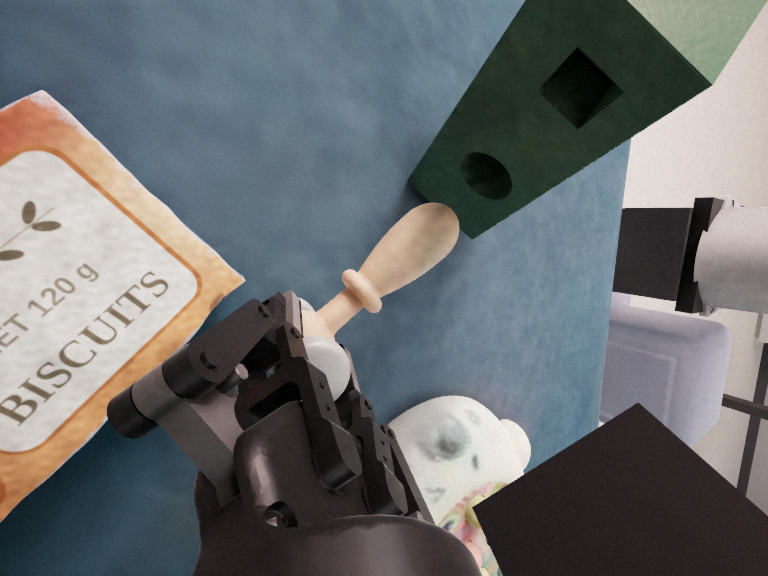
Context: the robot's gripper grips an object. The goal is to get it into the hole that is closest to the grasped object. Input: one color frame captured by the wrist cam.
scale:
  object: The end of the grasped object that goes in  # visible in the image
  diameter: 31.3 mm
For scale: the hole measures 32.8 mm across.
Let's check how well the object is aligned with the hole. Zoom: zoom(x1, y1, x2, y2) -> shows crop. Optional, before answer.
zoom(280, 100, 630, 450)
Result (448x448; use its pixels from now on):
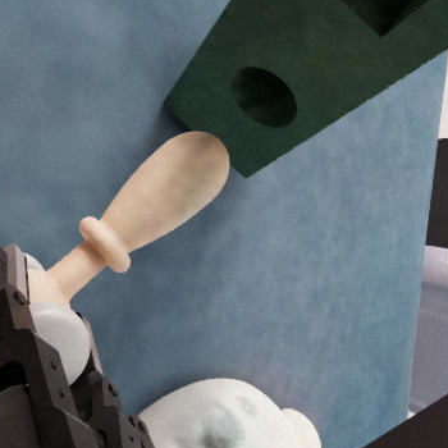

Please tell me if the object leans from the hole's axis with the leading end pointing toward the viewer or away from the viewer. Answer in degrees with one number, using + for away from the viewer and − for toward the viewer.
-8

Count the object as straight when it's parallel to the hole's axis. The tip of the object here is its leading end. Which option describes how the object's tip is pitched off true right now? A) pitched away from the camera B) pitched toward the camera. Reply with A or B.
B

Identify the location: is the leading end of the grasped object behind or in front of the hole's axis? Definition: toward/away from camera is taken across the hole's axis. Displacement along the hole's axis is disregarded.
behind

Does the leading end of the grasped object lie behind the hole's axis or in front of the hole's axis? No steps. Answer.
behind

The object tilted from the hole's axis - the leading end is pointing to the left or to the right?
right

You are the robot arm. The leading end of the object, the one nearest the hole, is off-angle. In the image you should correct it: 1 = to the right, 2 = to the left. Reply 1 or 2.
2

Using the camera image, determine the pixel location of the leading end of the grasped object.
(220, 144)

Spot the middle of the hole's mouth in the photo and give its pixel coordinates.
(263, 98)

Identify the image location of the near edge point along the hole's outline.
(280, 78)

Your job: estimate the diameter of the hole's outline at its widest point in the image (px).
75 px

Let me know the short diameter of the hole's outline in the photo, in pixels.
49 px

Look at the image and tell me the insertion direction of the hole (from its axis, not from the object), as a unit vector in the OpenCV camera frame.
[0.62, -0.73, 0.28]

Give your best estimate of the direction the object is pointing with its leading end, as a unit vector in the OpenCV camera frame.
[0.75, -0.65, 0.13]

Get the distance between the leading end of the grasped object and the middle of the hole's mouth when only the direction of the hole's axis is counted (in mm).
28 mm

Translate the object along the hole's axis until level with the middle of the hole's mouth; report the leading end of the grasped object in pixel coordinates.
(256, 101)

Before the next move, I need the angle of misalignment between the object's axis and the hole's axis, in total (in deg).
12 deg
